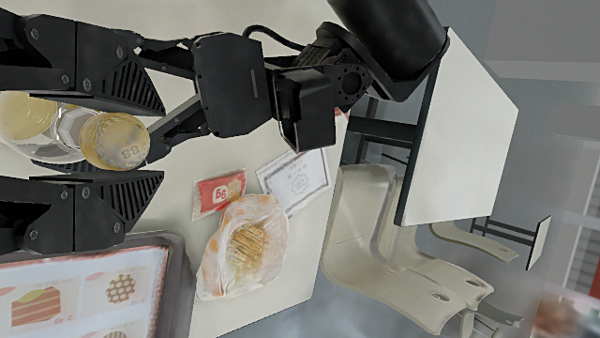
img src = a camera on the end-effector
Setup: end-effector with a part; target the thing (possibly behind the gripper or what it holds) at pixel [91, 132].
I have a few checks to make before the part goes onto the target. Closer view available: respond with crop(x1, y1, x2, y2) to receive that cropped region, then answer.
crop(50, 80, 170, 200)
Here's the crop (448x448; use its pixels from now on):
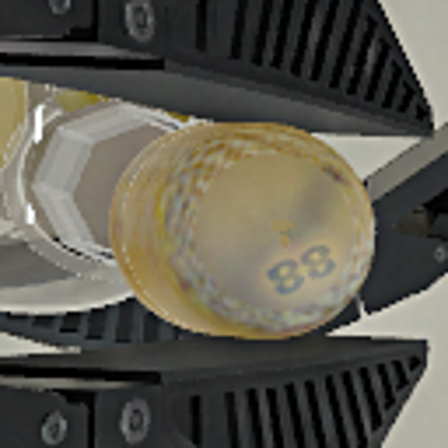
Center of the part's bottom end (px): (223, 229)
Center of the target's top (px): (155, 196)
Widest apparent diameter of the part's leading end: 219 px
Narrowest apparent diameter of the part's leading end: 209 px
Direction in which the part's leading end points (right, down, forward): [-0.78, -0.07, 0.62]
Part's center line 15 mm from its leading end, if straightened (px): (268, 245)
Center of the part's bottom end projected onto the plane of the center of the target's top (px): (175, 212)

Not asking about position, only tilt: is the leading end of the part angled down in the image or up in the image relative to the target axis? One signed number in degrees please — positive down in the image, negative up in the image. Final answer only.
+7

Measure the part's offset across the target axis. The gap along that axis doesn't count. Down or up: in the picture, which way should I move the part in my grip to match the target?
up

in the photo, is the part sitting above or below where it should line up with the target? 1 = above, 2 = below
2

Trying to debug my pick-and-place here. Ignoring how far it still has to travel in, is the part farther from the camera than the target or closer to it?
Farther

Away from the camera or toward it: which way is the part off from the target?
away
